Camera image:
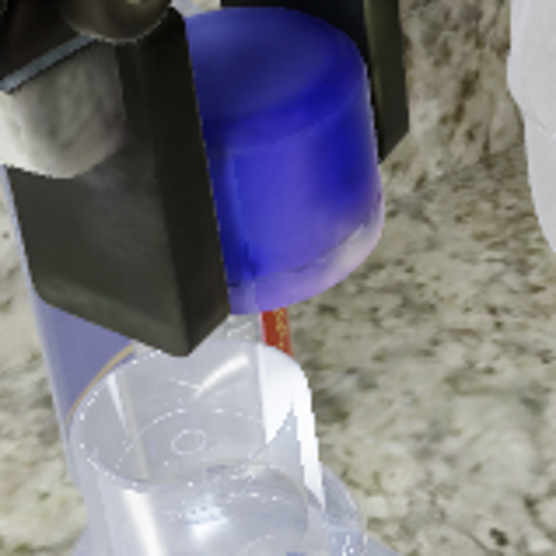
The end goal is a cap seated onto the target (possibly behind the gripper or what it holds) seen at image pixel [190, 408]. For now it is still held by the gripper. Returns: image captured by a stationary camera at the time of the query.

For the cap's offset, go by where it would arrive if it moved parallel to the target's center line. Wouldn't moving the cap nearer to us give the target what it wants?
Yes

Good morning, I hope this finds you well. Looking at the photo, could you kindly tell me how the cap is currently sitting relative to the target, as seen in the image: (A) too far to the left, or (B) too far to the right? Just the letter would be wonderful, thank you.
B

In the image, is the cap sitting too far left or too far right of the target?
Right

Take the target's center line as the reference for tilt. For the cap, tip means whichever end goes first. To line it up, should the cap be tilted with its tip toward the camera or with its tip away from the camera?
Tilt it 6° with its tip toward the camera.

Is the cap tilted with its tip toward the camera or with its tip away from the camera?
It's tilted 6° with its tip away from the camera.

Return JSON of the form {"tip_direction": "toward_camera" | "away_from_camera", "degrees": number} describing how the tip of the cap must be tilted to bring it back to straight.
{"tip_direction": "toward_camera", "degrees": 6}
